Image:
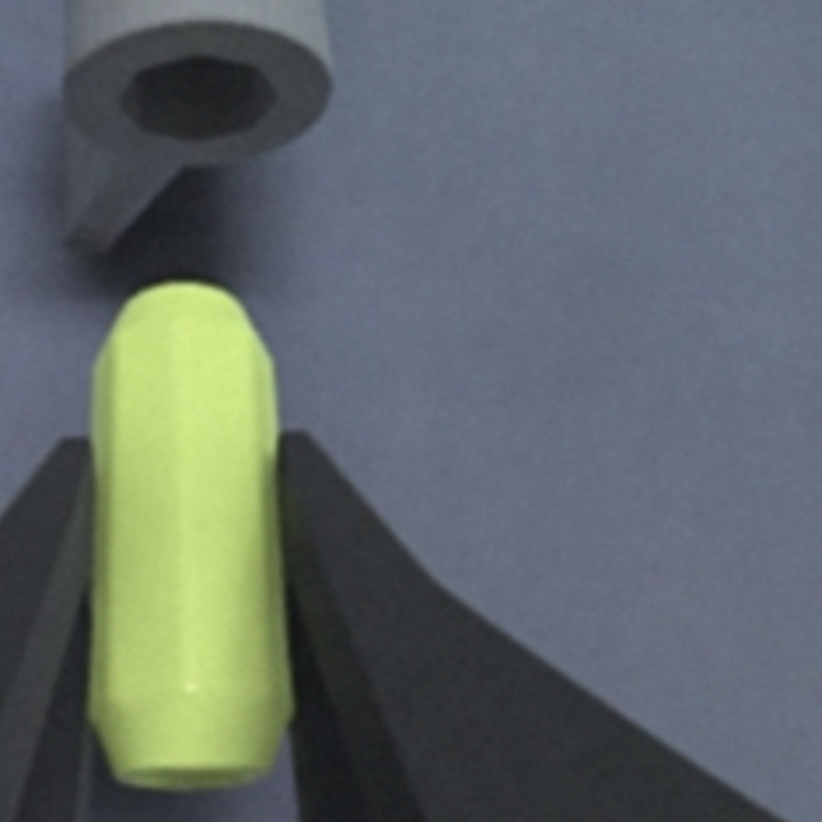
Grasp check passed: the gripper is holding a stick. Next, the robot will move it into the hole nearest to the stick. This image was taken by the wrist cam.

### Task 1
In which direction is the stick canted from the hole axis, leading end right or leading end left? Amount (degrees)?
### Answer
0°
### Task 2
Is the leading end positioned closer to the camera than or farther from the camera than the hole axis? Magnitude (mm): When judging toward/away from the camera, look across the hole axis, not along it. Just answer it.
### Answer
Closer, 0.2 mm
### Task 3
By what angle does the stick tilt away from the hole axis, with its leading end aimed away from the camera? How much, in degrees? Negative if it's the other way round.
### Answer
12
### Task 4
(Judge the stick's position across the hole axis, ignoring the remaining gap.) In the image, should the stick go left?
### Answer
No
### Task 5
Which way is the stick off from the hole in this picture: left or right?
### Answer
left
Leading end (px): [181, 316]
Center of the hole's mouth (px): [197, 100]
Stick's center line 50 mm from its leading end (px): [192, 764]
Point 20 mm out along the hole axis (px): [204, 246]
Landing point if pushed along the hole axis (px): [174, 101]
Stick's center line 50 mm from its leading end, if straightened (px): [196, 771]
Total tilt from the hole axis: 12°
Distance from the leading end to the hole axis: 3.0 mm
